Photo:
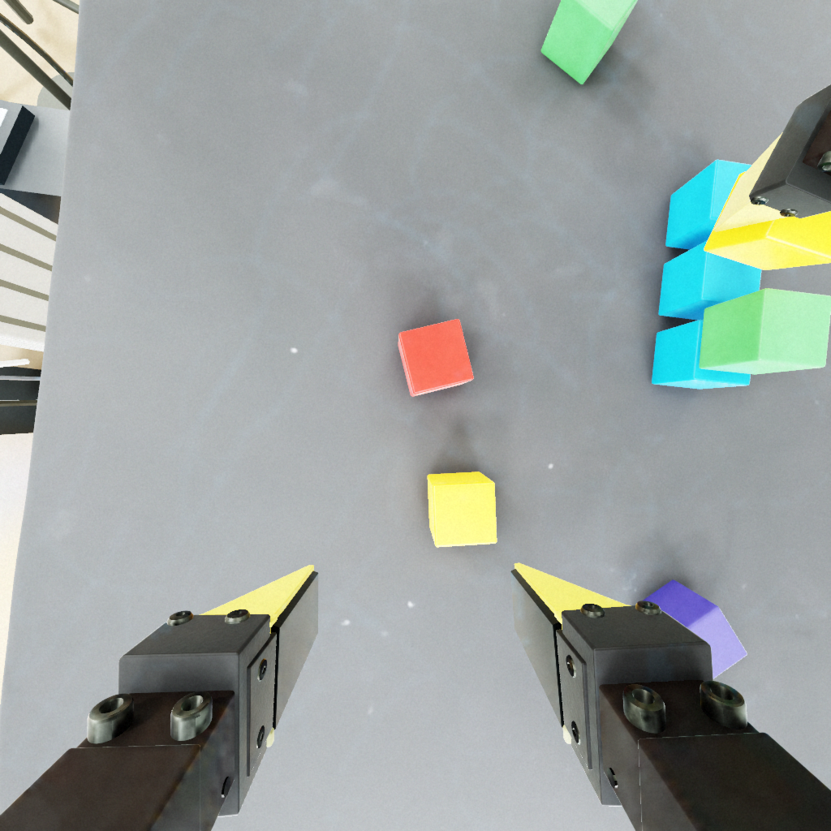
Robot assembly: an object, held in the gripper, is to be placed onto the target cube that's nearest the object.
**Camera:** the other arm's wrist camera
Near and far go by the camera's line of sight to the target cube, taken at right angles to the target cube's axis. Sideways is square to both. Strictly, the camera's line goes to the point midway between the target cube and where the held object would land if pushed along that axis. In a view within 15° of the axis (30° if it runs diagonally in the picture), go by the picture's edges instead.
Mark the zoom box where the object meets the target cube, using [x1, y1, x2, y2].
[551, 120, 831, 400]
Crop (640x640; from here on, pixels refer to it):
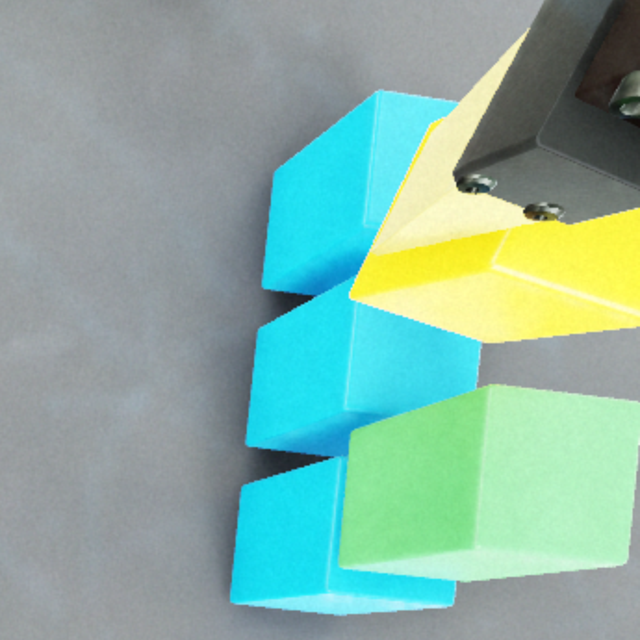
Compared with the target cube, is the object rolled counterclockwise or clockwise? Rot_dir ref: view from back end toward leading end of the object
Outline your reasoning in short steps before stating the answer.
Across its leading end, its midline runs from (416, 322) to (504, 146)
Matched to the target cube, that would run from (428, 325) to (491, 143)
So it's rolled about 10° clockwise
So: clockwise
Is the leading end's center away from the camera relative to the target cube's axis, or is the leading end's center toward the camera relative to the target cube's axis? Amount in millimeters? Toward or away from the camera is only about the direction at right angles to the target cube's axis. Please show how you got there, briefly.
Leading end at (459, 237), target cube at (417, 349)
Gap along the axis ≈ 25.6 mm
Pushed straight on, it lands at (339, 299)
Its miss has a component of 52.4 px toward the camera
Scale that way ≈ 4.42 px/mm
Offset = 52.4 / 4.42 = 11.9 mm
So: toward, 11.9 mm
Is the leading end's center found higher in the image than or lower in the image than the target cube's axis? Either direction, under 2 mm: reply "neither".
higher
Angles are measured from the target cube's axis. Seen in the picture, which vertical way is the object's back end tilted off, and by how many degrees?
Down, 13°
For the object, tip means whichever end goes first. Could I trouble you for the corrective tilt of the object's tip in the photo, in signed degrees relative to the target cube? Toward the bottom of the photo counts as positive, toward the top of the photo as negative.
+13°
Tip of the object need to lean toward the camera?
Yes
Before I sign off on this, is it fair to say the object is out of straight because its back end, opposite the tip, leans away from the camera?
No
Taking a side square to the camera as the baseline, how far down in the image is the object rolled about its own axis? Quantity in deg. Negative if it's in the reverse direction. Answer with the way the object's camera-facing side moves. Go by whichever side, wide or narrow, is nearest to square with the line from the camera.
-30
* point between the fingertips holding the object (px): (487, 228)
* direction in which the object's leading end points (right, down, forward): [0.02, -0.29, 0.96]
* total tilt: 17°
